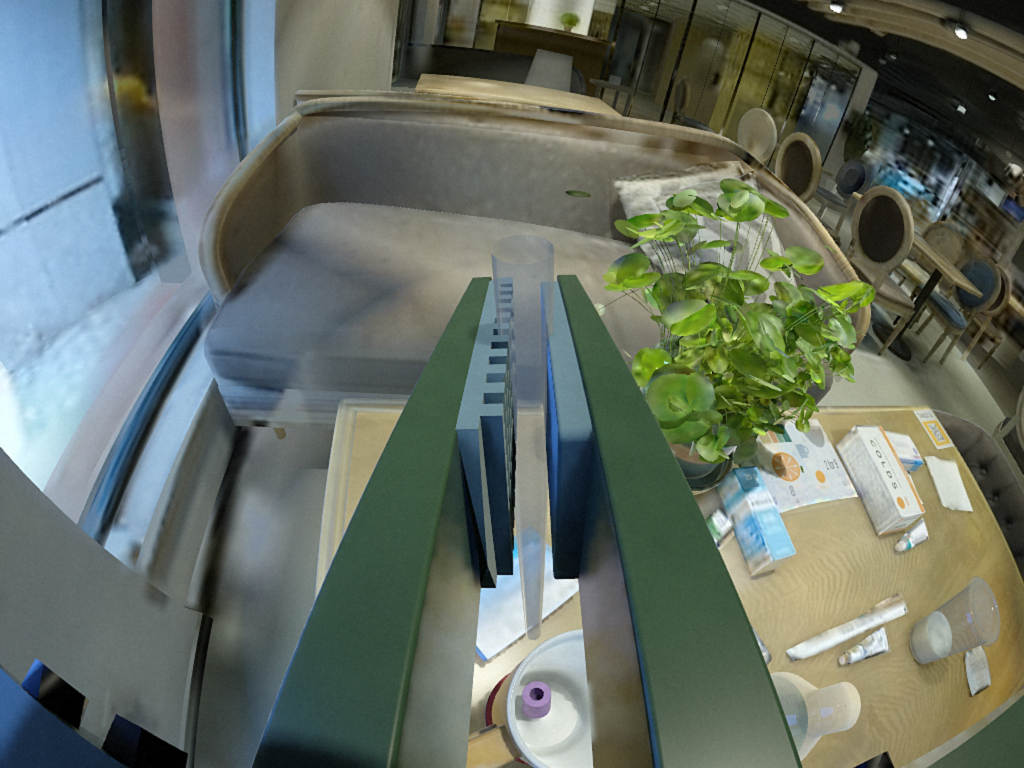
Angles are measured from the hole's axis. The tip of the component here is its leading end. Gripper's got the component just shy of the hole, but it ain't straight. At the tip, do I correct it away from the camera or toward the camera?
Toward

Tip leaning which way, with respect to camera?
Away from the camera.
